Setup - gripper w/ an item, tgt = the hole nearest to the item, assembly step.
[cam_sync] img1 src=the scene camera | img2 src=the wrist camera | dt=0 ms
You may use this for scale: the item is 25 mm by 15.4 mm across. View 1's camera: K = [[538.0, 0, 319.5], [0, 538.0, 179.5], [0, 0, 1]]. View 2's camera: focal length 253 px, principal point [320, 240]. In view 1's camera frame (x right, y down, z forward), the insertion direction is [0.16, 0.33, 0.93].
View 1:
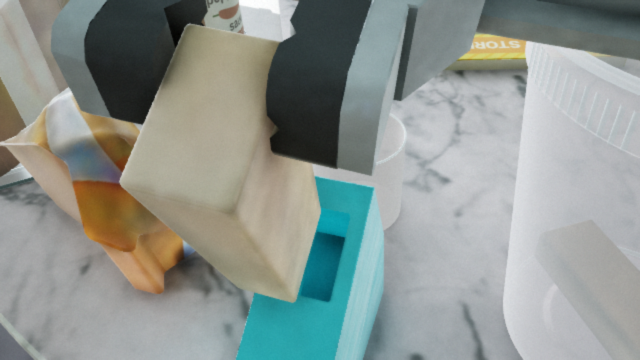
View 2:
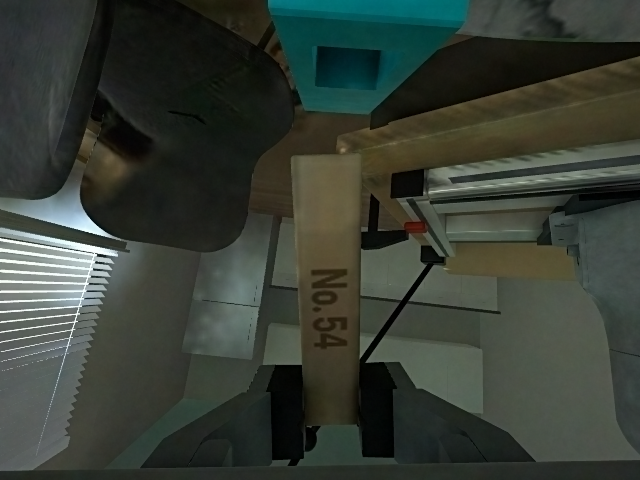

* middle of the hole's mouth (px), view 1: [313, 251]
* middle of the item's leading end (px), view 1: [280, 248]
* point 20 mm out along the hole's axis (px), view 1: [299, 234]
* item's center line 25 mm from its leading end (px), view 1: [265, 219]
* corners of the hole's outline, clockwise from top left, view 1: [297, 203], [351, 213], [329, 302], [274, 289]
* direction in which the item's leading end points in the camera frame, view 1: [0.06, 0.36, 0.93]
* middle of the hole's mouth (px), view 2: [350, 73]
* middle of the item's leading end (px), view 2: [324, 157]
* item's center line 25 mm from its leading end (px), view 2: [326, 250]
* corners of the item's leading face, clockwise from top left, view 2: [289, 154], [363, 152], [348, 159], [298, 160]
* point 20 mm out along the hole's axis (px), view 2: [343, 167]
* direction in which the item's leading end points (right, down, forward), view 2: [-0.03, -0.97, -0.25]
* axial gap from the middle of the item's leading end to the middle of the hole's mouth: 18.0 mm
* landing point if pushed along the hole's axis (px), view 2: [329, 77]
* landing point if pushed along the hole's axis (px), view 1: [294, 261]
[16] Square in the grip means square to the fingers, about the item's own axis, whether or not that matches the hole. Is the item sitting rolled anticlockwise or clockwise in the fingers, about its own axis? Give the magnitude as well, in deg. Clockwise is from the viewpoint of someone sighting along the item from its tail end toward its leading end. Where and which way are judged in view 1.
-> 1 degree clockwise
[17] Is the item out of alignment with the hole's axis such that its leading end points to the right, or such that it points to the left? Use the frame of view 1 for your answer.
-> left
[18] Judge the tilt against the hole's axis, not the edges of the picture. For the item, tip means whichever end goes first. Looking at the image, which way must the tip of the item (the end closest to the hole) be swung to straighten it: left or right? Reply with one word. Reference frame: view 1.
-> right
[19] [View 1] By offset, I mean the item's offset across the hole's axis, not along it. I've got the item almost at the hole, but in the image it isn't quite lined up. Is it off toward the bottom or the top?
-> bottom
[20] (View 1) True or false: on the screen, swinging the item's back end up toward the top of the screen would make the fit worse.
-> True
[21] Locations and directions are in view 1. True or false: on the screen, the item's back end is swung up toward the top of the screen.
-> True
